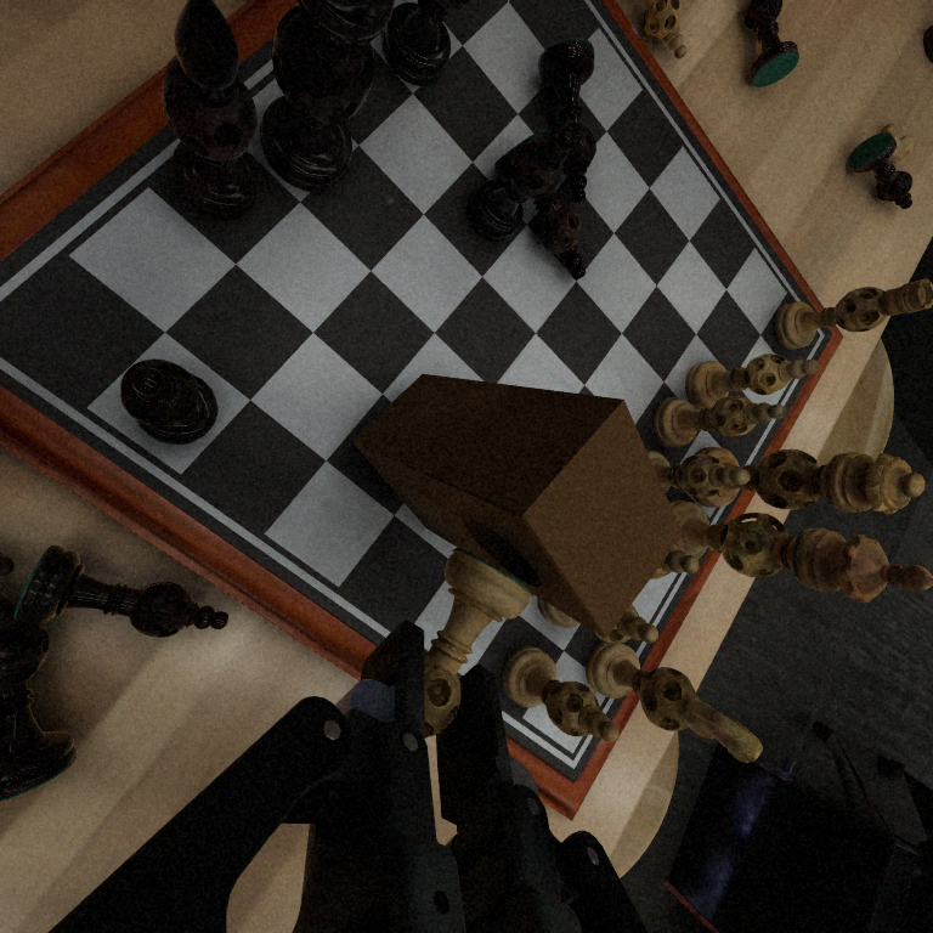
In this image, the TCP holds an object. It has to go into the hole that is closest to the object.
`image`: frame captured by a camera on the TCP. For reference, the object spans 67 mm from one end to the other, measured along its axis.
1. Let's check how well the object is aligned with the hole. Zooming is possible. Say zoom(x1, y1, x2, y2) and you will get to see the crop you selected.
zoom(320, 440, 590, 710)
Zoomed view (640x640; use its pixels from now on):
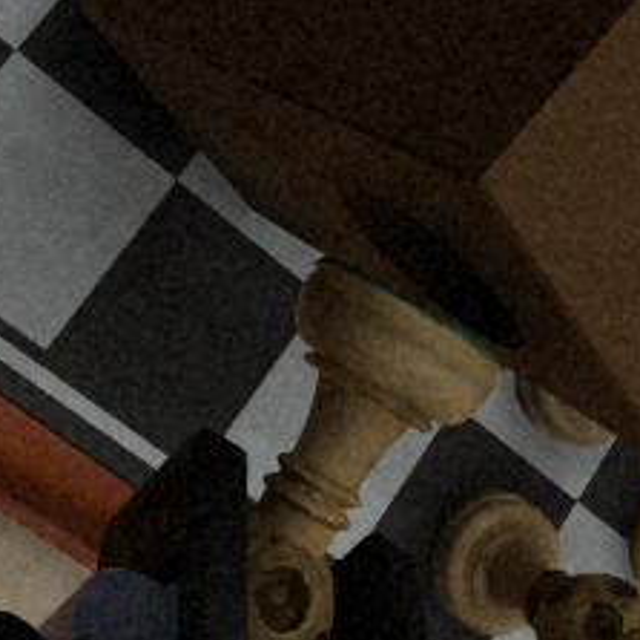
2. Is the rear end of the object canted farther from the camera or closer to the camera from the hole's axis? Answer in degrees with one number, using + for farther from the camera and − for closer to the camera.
+4
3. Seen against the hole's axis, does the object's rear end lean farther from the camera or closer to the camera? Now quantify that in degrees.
Farther, 4°
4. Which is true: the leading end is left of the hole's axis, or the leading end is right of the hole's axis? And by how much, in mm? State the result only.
Right, 2.1 mm
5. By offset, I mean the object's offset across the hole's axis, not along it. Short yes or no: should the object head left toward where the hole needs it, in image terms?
Yes
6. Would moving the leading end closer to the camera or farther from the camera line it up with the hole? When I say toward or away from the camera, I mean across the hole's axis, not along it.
Farther
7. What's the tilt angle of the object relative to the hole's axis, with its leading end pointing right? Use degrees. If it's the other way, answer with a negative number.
-12
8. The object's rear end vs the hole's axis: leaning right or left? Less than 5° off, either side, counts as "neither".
Right
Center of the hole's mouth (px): [427, 265]
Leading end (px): [411, 308]
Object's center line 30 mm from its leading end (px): [297, 517]
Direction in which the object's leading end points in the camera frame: [0.50, -0.83, 0.25]
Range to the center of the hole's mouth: 16.9 cm
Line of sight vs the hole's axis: 78°
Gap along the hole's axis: 6.6 mm
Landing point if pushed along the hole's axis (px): [442, 272]
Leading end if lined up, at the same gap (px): [396, 301]
